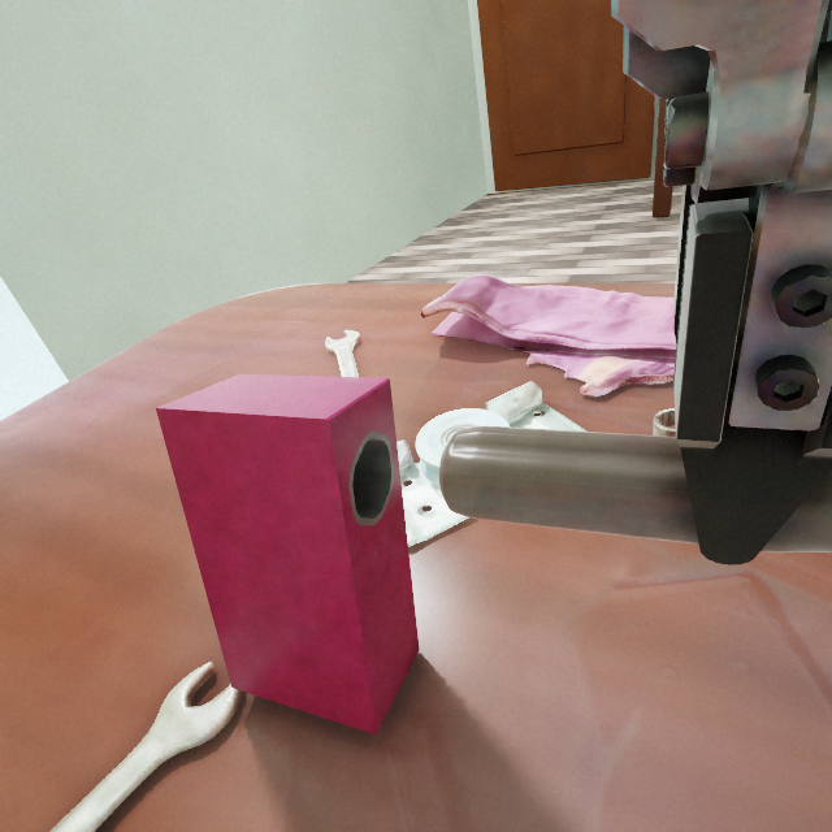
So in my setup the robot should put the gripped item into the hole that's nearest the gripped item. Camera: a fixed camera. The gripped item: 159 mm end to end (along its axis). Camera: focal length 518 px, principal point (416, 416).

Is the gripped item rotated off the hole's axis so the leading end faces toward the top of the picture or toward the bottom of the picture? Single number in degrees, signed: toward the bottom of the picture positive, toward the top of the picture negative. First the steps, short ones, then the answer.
Leading end at (447, 470)
50 mm back along its center line: (702, 492)
If it were straight, that would be at (702, 495)
The difference has a component of 3.3 px toward the top of the picture
At about 5.45 px/mm, that's 3.3 / 5.45 = 0.6 mm
Its back end leans asin(0.6 / 50) = 1° that way, so its leading end points toward the bottom of the picture
So: 1

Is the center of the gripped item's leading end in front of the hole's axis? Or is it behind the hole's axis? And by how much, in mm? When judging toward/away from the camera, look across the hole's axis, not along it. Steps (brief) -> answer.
Leading end at (447, 470), hole at (373, 478)
Gap along the axis ≈ 25.3 mm
Pushed straight in, it lands at (348, 460)
Its miss has a component of 27.1 px toward the viewer
Scale that way ≈ 1.88 px/mm
Offset = 27.1 / 1.88 = 14.4 mm
So: In front, 14.4 mm
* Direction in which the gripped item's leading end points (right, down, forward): [-0.92, -0.04, 0.40]
